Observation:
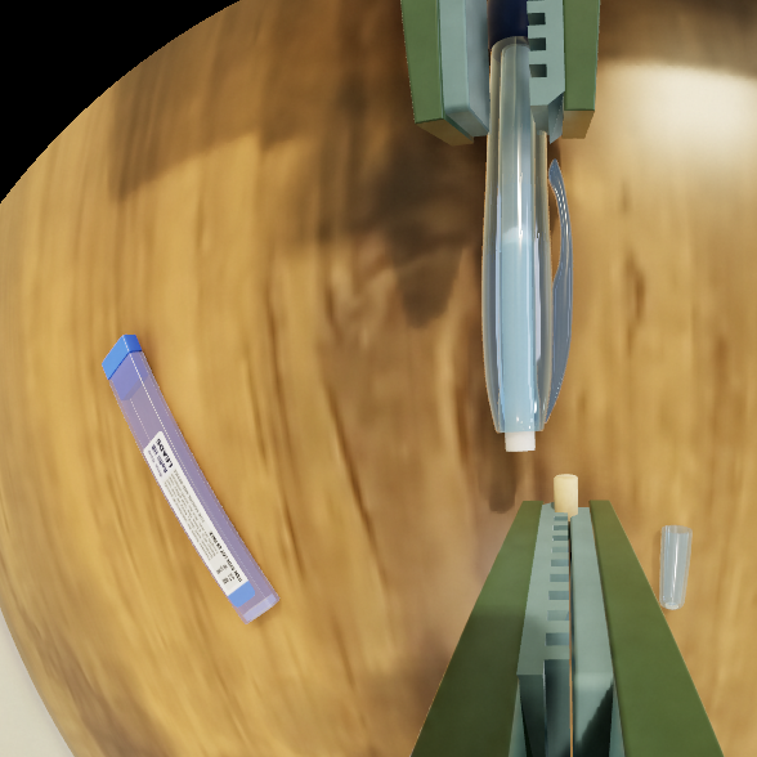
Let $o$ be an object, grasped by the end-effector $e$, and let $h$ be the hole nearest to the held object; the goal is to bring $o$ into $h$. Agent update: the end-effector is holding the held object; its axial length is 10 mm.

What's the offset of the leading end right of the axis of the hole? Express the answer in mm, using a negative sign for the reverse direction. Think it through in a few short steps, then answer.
Leading end at x=565, y=476, hole at x=520, y=450
Gap along the axis ≈ 4.1 mm
Pushed straight in, it lands at x=565, y=449
Its miss has a component of 44.9 px right
Scale that way ≈ 6.83 px/mm
Offset = 44.9 / 6.83 = 6.6 mm
Final answer: 6.6
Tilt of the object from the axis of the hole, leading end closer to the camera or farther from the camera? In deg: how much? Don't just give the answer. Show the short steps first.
Leading end at x=565, y=476
10 mm back along its center line: x=566, y=539
If it were straight, that would be at x=567, y=541
The difference has a component of 1.6 px farther from the camera
At about 1.49 px/mm, that's 1.6 / 1.49 = 1.1 mm
Its rear end leans asin(1.1 / 10) = 6° that way, so its leading end points closer to the camera
Final answer: 6 degrees closer
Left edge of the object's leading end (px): x=553, y=476
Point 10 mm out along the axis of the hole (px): x=522, y=516
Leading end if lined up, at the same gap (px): x=521, y=477
